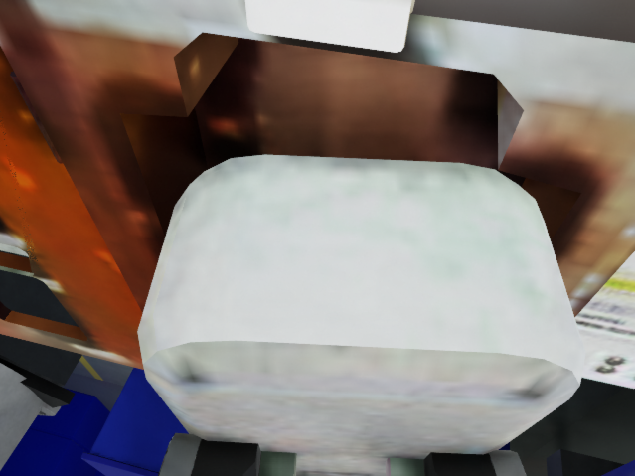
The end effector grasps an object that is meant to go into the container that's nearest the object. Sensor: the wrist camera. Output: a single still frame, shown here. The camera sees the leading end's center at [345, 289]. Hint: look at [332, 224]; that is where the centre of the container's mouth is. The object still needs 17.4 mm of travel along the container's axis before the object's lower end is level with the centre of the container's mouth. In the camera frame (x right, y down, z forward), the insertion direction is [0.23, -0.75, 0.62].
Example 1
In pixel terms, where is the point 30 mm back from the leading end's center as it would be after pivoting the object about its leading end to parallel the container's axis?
[309, 437]

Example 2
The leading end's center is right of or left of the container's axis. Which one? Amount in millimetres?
Right, 6.4 mm

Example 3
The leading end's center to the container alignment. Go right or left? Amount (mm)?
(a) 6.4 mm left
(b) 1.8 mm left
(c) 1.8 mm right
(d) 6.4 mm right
a

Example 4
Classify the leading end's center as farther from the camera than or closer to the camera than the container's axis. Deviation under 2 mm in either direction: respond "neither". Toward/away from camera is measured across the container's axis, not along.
neither

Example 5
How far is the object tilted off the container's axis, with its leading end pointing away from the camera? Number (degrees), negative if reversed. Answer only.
-1

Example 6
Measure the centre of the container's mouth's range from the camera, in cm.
10.8 cm

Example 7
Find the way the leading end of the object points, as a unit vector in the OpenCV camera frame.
[0.04, -0.80, 0.60]

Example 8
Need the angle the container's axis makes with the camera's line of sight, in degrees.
50°

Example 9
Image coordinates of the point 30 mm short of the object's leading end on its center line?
[343, 444]

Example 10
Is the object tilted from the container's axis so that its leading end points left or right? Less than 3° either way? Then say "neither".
Left

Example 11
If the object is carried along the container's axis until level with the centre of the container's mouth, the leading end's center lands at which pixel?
[360, 227]
